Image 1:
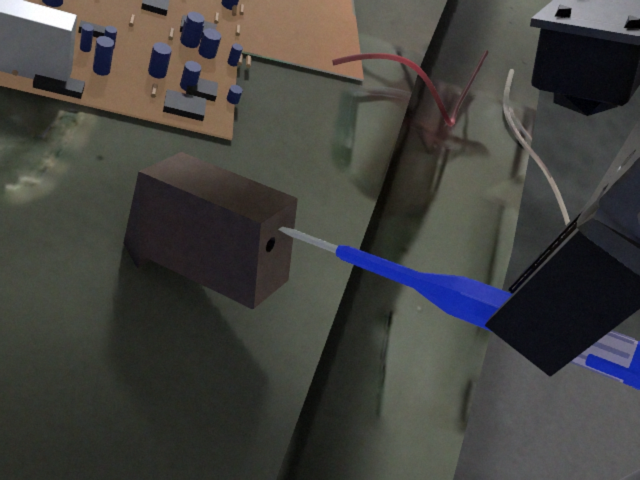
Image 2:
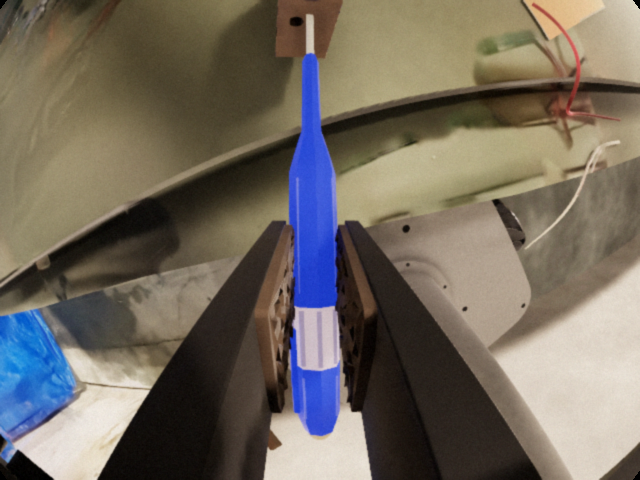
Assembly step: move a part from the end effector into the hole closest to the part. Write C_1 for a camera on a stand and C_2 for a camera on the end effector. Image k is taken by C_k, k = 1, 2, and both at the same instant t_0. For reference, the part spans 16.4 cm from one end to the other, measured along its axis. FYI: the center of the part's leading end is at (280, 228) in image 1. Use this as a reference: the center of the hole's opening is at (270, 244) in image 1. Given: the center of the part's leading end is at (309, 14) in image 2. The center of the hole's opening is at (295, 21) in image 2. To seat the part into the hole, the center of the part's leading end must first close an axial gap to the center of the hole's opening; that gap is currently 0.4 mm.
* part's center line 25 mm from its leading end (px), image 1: (333, 248)
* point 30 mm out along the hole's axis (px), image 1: (335, 273)
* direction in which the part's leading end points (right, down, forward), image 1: [-0.85, -0.32, 0.42]
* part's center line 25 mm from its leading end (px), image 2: (310, 53)
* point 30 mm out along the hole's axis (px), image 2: (295, 71)
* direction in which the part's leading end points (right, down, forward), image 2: [-0.03, -1.00, 0.06]
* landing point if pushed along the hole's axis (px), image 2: (309, 13)
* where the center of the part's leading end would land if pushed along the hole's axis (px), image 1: (279, 227)
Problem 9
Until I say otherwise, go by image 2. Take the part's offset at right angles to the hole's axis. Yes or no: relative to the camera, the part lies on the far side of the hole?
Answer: No
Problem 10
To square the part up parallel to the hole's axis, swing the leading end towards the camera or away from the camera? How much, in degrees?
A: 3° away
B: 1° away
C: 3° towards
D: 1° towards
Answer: C
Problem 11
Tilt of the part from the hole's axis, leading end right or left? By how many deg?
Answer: 1° right
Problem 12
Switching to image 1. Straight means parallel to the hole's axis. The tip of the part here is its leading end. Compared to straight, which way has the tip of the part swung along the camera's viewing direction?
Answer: Away from the camera
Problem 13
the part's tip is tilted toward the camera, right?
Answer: no
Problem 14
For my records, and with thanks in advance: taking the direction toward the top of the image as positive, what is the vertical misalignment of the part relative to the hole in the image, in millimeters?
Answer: +7.7 mm
